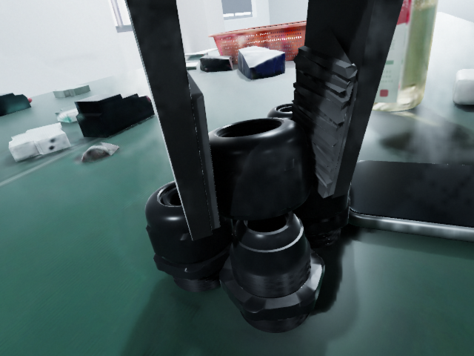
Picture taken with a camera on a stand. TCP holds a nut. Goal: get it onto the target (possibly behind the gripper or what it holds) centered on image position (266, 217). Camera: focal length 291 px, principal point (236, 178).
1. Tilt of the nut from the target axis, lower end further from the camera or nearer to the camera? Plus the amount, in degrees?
5.9 degrees nearer
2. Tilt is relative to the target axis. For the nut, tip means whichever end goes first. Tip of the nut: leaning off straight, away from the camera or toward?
Toward
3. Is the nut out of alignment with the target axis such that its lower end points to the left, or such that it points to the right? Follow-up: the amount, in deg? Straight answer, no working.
2.3 degrees right
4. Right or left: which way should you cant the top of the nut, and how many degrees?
Right, 2.3 degrees
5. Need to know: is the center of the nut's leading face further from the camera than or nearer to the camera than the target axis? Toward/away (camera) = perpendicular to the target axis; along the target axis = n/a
further
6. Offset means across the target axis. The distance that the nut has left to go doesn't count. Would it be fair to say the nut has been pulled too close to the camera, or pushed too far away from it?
pushed
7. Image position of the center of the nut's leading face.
(259, 194)
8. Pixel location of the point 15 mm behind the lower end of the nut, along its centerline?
(253, 158)
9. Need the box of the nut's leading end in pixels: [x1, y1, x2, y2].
[210, 175, 310, 221]
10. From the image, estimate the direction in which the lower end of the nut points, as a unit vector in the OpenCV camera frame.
[0.17, 0.92, 0.37]
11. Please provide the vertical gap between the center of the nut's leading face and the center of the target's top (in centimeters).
0.73
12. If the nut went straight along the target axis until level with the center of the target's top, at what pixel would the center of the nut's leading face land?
(260, 210)
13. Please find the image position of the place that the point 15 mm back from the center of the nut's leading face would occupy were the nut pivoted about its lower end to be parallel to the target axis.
(255, 159)
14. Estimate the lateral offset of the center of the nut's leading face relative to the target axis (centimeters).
0.54
